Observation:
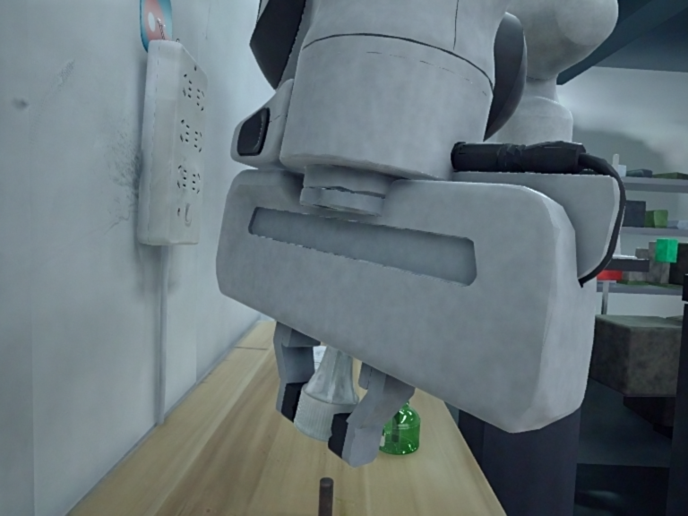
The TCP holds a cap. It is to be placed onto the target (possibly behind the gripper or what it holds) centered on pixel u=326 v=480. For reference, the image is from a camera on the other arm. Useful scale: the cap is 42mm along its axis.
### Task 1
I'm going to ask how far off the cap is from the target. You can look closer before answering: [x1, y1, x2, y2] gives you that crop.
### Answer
[240, 320, 420, 500]
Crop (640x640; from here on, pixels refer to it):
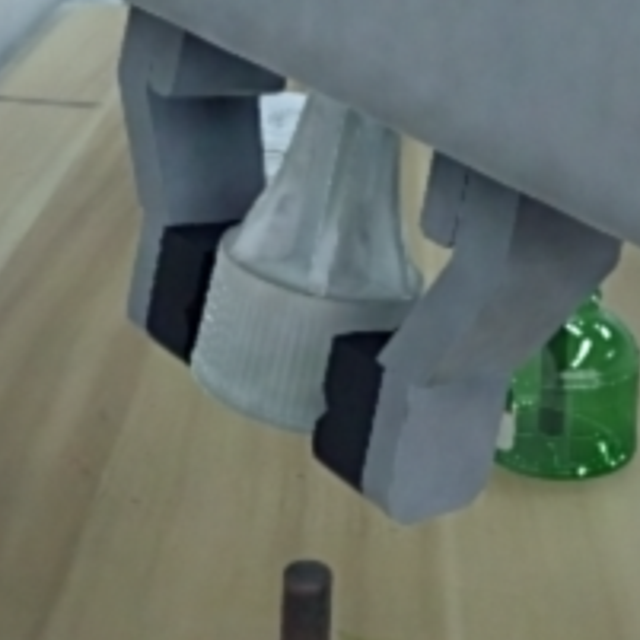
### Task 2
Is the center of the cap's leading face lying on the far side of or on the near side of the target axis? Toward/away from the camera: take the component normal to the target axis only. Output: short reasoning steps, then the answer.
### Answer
Bottom at (297, 385), target at (308, 571)
Gap along the axis ≈ 27.5 mm
Pushed straight on, it lands at (288, 586)
Its miss has a component of 16.2 px to the near side
Scale that way ≈ 4.15 px/mm
Offset = 16.2 / 4.15 = 3.9 mm
=> near side
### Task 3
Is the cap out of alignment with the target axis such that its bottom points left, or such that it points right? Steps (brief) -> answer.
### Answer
Bottom at (297, 385)
30 mm back along its center line: (343, 164)
If it were straight, that would be at (307, 161)
The difference has a component of 35.7 px right
At about 7.61 px/mm, that's 35.7 / 7.61 = 4.7 mm
Its top leans asin(4.7 / 30) = 9° that way, so its bottom points left
=> left
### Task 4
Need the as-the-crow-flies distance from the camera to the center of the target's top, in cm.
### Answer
24.1 cm
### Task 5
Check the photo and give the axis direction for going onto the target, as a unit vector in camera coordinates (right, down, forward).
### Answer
[-0.05, 1.00, 0.05]
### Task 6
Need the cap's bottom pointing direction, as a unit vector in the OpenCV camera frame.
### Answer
[-0.20, 0.98, 0.03]
